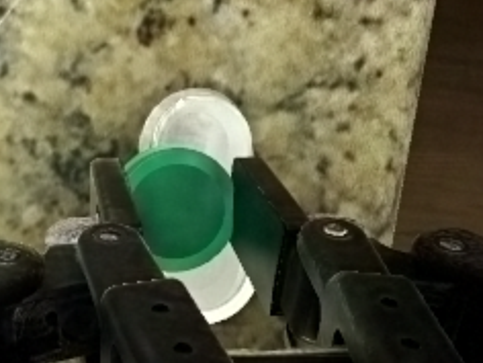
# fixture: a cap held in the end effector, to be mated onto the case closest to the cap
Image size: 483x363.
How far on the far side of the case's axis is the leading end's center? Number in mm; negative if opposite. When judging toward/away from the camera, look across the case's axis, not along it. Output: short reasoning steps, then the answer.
Leading end at (169, 204), case at (204, 147)
Gap along the axis ≈ 9.3 mm
Pushed straight on, it lands at (159, 199)
Its miss has a component of 28.0 px nearer to the camera
Scale that way ≈ 3.59 px/mm
Offset = 28.0 / 3.59 = 7.8 mm
Answer: -7.8
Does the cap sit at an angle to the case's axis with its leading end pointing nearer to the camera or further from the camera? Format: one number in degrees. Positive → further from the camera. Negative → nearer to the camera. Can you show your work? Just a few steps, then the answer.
Leading end at (169, 204)
10 mm back along its center line: (177, 212)
If it were straight, that would be at (181, 210)
The difference has a component of 3.4 px nearer to the camera
At about 3.98 px/mm, that's 3.4 / 3.98 = 0.9 mm
Its tail end leans asin(0.9 / 10) = 5° that way, so its leading end points further from the camera
Answer: 5
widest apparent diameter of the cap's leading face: 122 px
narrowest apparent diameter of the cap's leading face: 116 px
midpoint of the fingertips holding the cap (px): (173, 190)
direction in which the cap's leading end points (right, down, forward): [-0.04, -0.21, 0.98]
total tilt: 7°
